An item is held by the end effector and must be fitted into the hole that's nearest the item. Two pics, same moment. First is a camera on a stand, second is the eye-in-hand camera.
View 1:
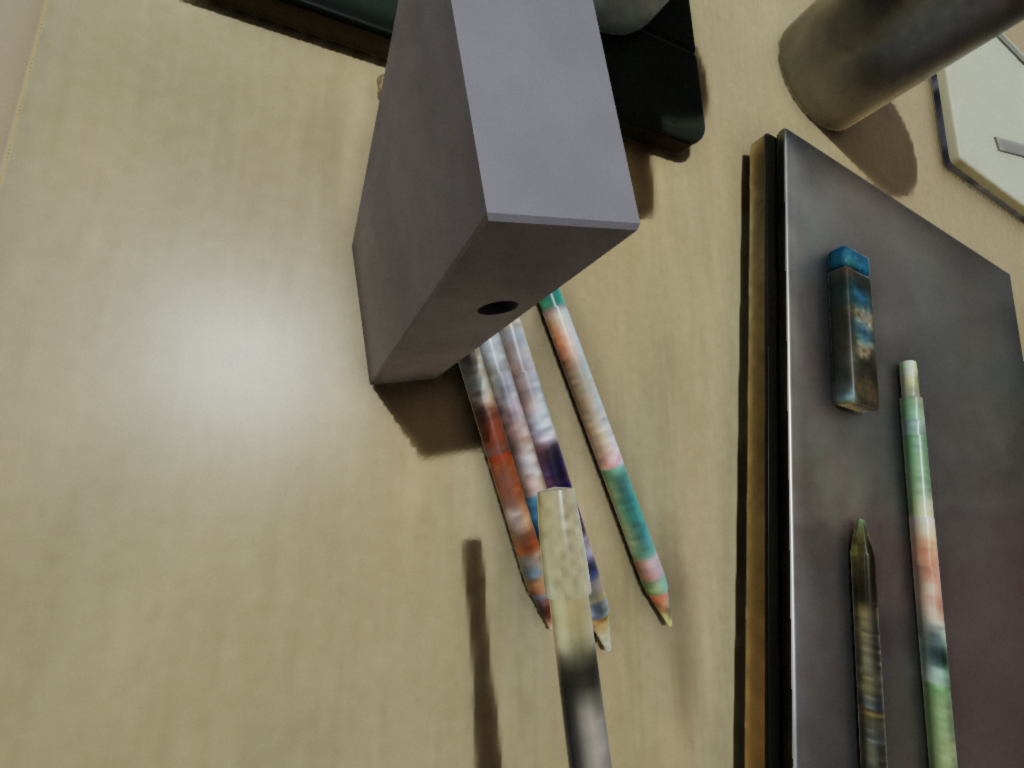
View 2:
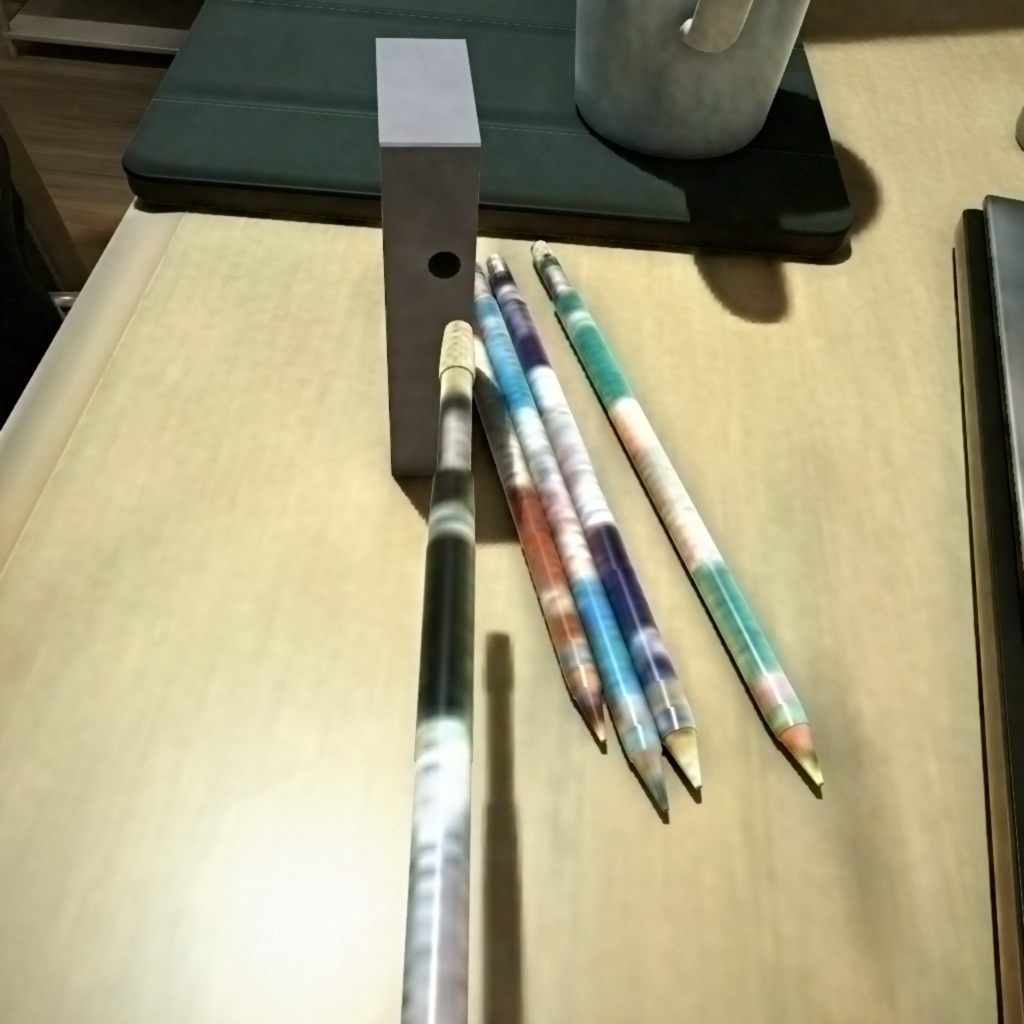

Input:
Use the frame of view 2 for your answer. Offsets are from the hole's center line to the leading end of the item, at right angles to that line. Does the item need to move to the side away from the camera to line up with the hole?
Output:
Yes
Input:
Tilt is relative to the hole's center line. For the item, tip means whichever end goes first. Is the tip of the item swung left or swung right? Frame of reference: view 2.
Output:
It's swung right.
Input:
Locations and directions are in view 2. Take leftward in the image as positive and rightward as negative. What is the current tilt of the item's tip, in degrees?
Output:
-5°
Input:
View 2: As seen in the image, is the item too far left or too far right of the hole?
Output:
Too far right
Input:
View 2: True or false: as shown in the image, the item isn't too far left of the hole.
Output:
True
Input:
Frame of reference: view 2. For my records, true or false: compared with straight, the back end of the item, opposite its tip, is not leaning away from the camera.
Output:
True
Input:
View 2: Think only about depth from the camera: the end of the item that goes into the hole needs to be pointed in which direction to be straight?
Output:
Toward the camera
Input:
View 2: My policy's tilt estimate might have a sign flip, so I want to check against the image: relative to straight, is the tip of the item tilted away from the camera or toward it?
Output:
The tip is tilted away from the camera.
